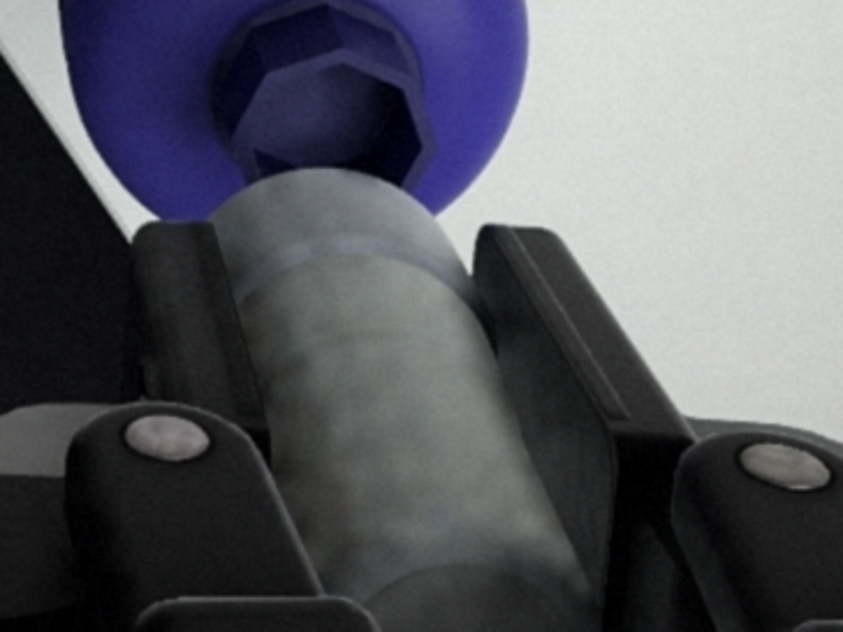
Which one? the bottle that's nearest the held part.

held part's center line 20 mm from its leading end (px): (360, 422)
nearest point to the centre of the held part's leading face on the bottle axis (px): (382, 270)
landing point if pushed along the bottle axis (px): (276, 174)
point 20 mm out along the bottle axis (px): (374, 247)
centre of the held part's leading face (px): (317, 306)
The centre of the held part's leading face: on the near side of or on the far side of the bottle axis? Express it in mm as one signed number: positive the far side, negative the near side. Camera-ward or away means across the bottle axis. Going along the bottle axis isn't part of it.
1.3
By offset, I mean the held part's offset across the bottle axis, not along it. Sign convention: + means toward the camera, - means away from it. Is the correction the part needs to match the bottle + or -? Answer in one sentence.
The correction is +.
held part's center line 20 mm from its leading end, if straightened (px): (360, 446)
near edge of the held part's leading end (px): (270, 173)
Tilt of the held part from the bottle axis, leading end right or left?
left
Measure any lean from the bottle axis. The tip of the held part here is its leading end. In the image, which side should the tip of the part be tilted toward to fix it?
Right
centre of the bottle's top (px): (334, 142)
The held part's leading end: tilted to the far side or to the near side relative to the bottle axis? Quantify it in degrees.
5.6 degrees to the far side
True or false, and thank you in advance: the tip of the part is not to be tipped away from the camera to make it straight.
True
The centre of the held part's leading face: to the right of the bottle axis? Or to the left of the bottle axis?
left
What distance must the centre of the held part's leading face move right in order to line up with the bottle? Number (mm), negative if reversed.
6.2
